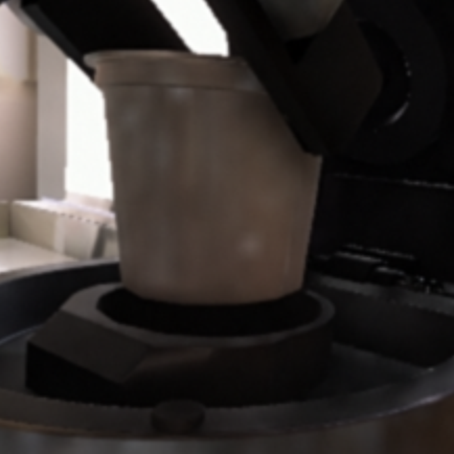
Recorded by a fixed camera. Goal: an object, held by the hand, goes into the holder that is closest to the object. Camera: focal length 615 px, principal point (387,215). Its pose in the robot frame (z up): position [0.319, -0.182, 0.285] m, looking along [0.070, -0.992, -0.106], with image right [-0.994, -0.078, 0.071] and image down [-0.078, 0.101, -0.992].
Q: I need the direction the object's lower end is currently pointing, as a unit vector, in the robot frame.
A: [-0.01, 0.01, -1.00]
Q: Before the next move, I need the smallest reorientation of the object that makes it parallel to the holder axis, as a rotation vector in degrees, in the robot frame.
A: [0, -1, 0]
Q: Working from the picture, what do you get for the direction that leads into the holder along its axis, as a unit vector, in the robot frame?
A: [0.00, 0.00, -1.00]
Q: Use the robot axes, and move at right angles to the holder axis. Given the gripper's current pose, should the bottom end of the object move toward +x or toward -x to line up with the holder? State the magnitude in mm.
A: 0 mm
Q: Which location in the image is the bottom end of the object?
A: (215,284)
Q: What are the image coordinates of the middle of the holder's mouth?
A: (214,304)
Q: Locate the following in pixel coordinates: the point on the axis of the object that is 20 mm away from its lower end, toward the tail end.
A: (218,190)
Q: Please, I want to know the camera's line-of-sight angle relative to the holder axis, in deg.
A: 75
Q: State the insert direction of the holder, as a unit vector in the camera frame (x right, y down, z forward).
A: [-0.07, 0.99, 0.11]
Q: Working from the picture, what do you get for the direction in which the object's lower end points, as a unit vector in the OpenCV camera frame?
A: [-0.06, 0.99, 0.10]
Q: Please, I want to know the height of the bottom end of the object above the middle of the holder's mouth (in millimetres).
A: 4
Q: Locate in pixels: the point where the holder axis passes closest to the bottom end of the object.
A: (215,285)
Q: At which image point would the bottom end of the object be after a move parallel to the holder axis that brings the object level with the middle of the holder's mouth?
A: (215,303)
